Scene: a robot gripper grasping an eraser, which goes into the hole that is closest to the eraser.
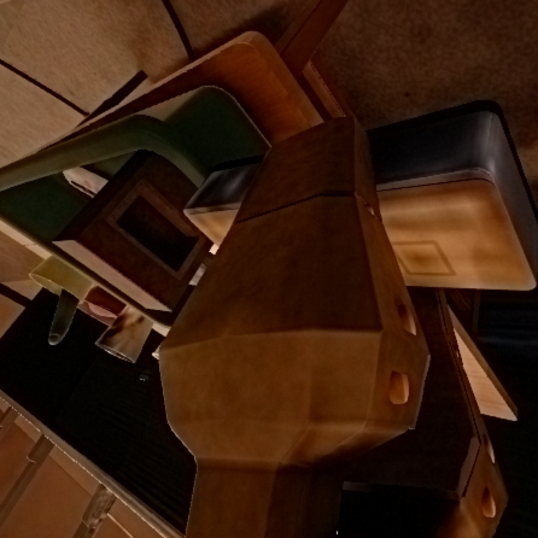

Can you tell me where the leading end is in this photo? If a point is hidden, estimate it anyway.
x=233, y=224
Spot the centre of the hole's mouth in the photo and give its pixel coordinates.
x=161, y=230
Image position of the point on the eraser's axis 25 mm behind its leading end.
x=268, y=221
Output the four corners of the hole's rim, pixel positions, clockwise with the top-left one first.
x=146, y=186, x=200, y=236, x=177, y=272, x=115, y=222
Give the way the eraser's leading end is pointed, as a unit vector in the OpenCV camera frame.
[-0.77, 0.13, 0.62]
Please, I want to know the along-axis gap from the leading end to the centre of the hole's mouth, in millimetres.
108.3 mm
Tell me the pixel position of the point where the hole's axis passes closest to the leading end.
x=268, y=220
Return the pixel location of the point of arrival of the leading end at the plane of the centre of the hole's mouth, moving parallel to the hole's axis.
x=128, y=233
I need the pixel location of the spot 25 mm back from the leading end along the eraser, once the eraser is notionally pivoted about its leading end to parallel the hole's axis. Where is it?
x=269, y=221
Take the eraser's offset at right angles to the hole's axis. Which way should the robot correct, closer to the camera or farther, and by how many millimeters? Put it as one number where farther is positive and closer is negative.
+24.7 mm
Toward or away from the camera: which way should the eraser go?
Away from the camera
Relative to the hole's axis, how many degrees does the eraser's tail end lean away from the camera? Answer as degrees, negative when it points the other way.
-1
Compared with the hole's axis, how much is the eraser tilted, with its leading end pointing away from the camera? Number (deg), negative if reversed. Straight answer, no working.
1
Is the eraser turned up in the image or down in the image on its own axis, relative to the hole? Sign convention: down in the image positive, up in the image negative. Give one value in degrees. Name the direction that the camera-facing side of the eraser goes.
0
